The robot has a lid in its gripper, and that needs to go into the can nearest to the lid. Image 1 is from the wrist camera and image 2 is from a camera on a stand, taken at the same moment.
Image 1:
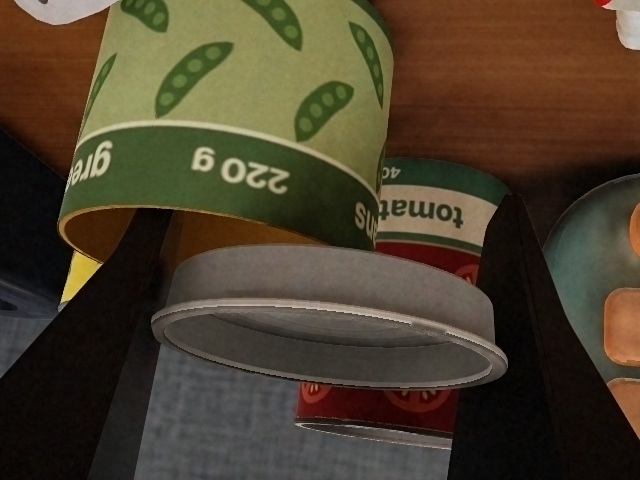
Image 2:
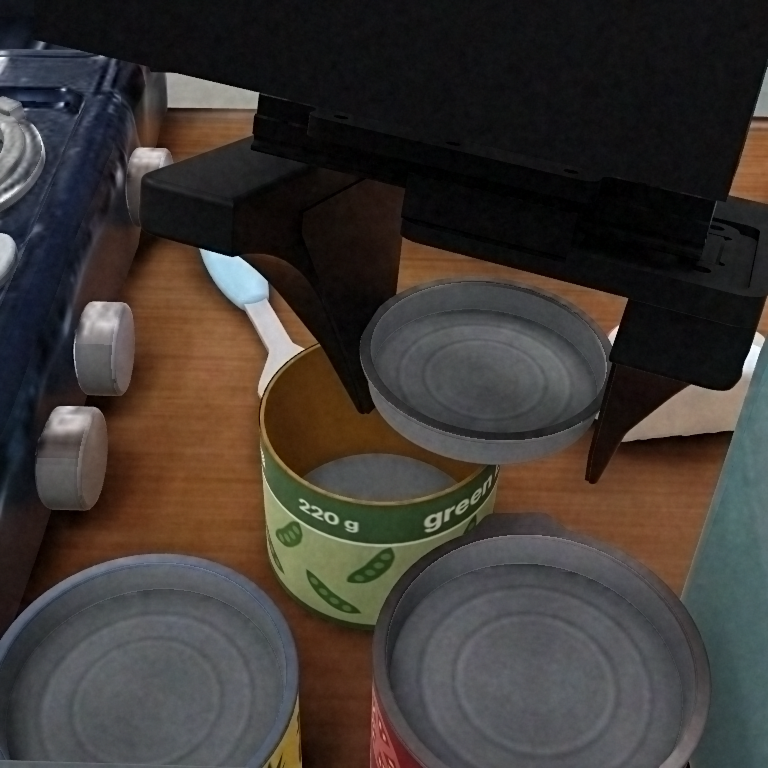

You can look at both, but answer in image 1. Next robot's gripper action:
Swing the lid's rear end 3° to the far side, pivoting on its leading end. Shift the lid 23.1 mm left and 11.5 mm to the far side. Then push it straight in.
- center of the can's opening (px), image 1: [217, 262]
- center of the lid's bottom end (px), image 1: [331, 299]
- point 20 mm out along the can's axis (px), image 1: [199, 360]
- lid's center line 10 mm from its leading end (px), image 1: [326, 352]
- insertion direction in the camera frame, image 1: [0.13, -0.94, 0.30]
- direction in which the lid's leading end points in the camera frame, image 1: [0.11, -0.93, 0.35]
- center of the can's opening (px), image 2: [382, 411]
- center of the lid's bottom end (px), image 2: [483, 384]
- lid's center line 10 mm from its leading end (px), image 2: [487, 353]
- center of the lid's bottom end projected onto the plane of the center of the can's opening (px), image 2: [481, 402]
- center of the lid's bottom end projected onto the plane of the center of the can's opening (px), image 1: [336, 265]
